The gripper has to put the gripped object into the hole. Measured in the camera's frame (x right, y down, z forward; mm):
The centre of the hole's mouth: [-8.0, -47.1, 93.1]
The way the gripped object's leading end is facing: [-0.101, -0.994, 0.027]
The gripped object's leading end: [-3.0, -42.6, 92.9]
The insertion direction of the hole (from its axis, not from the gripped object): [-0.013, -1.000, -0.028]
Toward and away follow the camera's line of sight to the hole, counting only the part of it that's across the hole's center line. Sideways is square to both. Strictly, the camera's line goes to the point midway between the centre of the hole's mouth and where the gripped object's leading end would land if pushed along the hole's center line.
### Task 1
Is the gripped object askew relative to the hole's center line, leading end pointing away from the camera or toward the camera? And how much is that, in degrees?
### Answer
away, 3°
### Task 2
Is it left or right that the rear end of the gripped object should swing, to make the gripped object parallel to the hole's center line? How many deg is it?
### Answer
left, 5°
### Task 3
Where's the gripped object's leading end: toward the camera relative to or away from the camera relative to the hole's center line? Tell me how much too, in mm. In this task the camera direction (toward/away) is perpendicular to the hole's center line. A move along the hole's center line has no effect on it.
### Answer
toward, 0.6 mm
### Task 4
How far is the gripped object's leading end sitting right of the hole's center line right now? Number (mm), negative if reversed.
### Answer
4.9
